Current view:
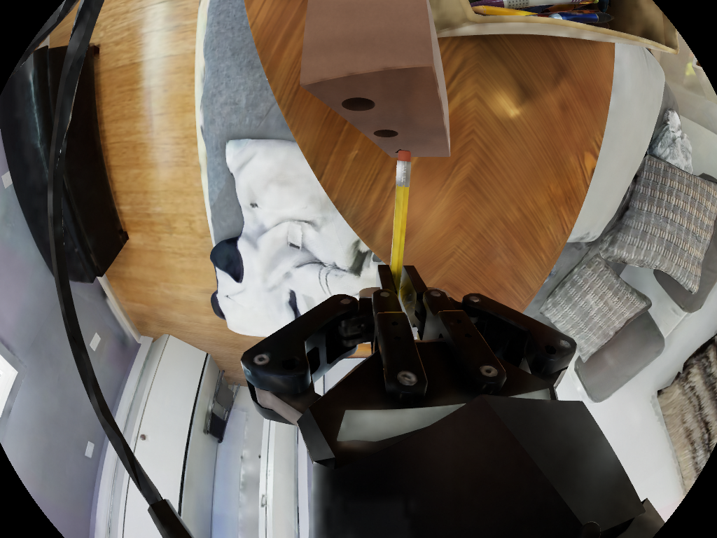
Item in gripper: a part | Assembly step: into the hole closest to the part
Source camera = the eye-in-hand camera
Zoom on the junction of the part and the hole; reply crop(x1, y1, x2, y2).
crop(370, 110, 470, 210)
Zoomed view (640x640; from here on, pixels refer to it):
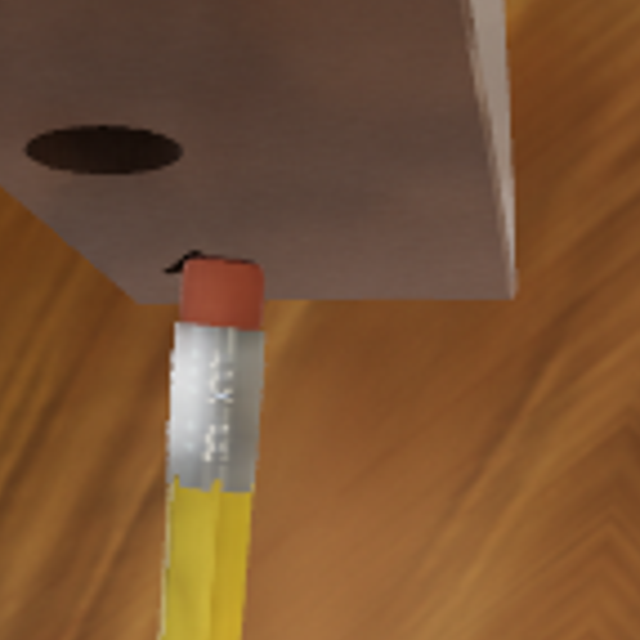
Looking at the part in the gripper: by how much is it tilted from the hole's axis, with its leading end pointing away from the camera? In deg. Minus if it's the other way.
-17
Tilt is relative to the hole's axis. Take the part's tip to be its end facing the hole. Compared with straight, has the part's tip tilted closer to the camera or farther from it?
Closer to the camera.
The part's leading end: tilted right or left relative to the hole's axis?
Right
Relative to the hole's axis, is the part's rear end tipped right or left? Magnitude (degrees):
Left, 3°
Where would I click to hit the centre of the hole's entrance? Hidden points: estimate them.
(103, 151)
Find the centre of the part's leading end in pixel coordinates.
(224, 255)
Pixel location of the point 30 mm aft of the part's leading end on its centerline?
(200, 613)
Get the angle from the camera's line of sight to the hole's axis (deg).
73°
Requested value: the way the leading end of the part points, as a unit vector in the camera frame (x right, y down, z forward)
[0.02, -0.88, -0.47]
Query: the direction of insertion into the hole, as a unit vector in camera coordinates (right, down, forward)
[0.01, -0.98, -0.19]
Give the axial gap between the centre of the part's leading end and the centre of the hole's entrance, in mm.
8.9 mm
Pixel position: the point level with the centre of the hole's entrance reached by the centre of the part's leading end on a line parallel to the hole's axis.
(223, 151)
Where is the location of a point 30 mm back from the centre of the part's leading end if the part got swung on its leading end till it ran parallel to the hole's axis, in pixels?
(224, 627)
